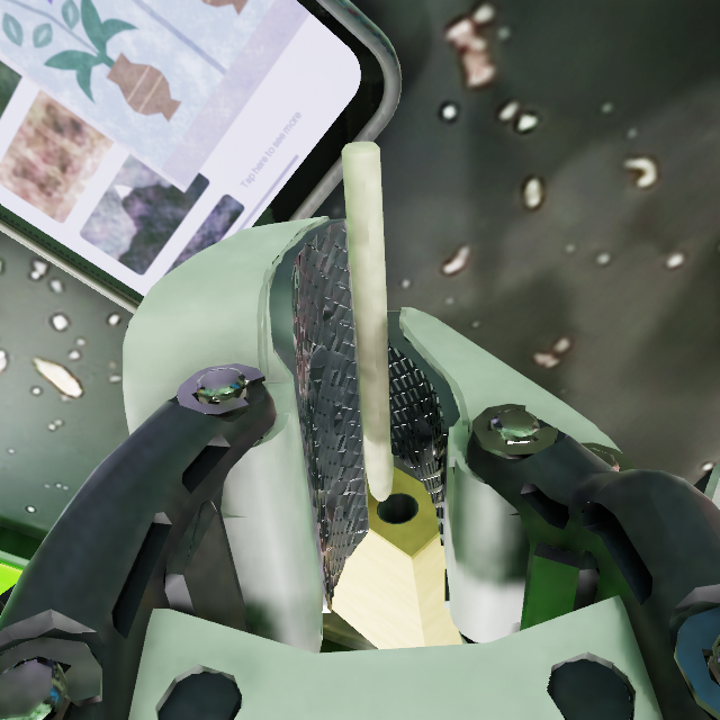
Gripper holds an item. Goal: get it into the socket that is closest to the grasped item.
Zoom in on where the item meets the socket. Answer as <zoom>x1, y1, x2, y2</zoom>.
<zoom>310, 380, 490, 560</zoom>
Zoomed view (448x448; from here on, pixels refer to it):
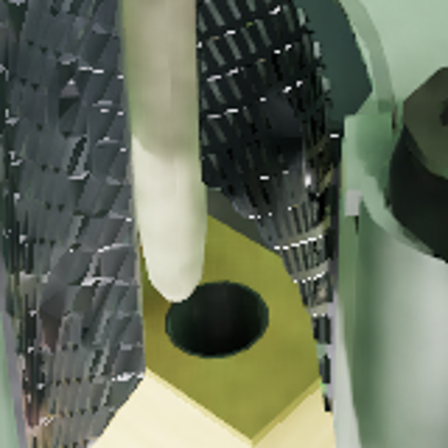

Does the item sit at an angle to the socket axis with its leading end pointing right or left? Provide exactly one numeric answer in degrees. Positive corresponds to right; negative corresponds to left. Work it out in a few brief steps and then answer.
Leading end at [176, 293]
20 mm back along its center line: [164, 98]
If it were straight, that would be at [144, 107]
The difference has a component of 21.7 px right
At about 12.89 px/mm, that's 21.7 / 12.89 = 1.7 mm
Its tail end leans asin(1.7 / 20) = 5° that way, so its leading end points left
Answer: -5

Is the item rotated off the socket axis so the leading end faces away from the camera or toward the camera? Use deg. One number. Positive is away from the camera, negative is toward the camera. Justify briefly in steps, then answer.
Leading end at [176, 293]
20 mm back along its center line: [164, 98]
If it were straight, that would be at [144, 107]
The difference has a component of 6.3 px away from the camera
At about 7.99 px/mm, that's 6.3 / 7.99 = 0.8 mm
Its tail end leans asin(0.8 / 20) = 2° that way, so its leading end points toward the camera
Answer: -2

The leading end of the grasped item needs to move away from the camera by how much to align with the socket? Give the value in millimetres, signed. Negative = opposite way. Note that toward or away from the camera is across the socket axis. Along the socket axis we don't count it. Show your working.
Leading end at [176, 293], socket at [216, 319]
Gap along the axis ≈ 1.9 mm
Pushed straight in, it lands at [179, 309]
Its miss has a component of 15.6 px away from the camera
Scale that way ≈ 8.67 px/mm
Offset = 15.6 / 8.67 = 1.8 mm
Answer: -1.8
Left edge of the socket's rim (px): [168, 327]
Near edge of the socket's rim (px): [223, 355]
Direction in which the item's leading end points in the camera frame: [0.06, 0.86, 0.51]
